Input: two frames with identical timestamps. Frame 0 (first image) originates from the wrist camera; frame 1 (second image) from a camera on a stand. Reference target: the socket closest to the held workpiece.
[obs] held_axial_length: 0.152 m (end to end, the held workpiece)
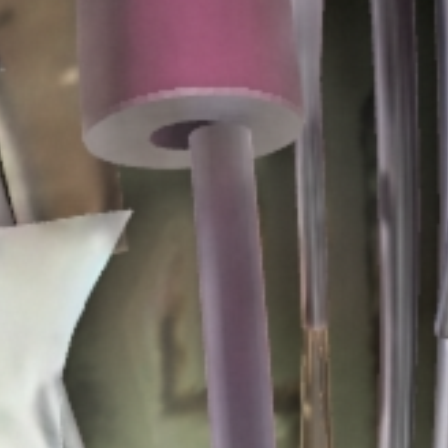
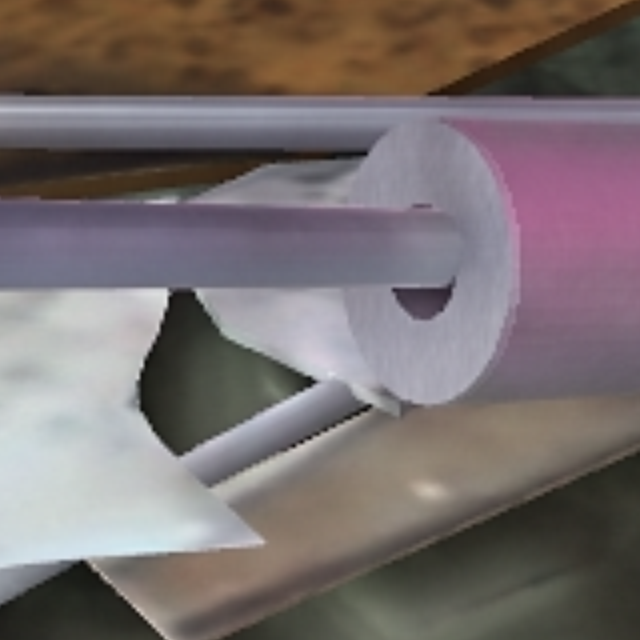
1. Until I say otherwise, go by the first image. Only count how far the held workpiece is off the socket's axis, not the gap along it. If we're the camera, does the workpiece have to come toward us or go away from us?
away from us

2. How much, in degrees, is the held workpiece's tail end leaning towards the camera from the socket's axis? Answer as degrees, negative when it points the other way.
1
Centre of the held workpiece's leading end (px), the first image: [219, 133]
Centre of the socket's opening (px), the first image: [194, 135]
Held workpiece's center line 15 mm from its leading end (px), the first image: [235, 314]
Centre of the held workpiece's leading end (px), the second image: [438, 248]
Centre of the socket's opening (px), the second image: [421, 262]
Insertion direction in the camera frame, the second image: [0.79, -0.03, 0.61]
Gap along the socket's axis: 0.1 cm
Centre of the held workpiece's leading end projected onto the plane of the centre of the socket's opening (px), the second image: [449, 247]
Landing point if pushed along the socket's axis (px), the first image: [219, 124]

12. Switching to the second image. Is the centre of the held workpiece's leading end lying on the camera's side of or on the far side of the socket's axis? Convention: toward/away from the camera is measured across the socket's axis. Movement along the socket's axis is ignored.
Camera's side

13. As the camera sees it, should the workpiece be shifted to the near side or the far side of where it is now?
the far side
